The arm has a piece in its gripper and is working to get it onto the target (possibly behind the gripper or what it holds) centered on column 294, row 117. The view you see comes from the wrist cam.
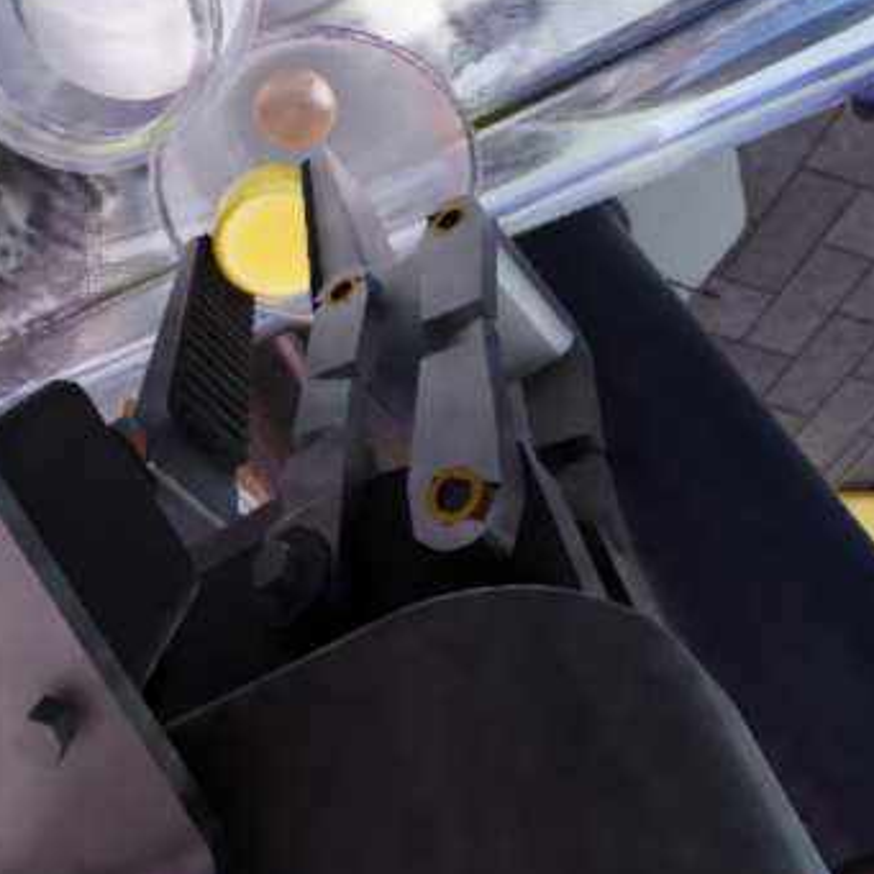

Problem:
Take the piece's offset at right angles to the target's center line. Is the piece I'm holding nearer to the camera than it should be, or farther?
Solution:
It's farther than it should be.
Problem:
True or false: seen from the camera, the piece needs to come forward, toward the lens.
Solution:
True
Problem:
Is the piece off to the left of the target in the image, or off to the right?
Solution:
It's off to the left.
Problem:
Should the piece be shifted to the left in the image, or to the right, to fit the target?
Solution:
It should be shifted to the right.
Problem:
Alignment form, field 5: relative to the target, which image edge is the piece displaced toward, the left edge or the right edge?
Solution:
Left edge
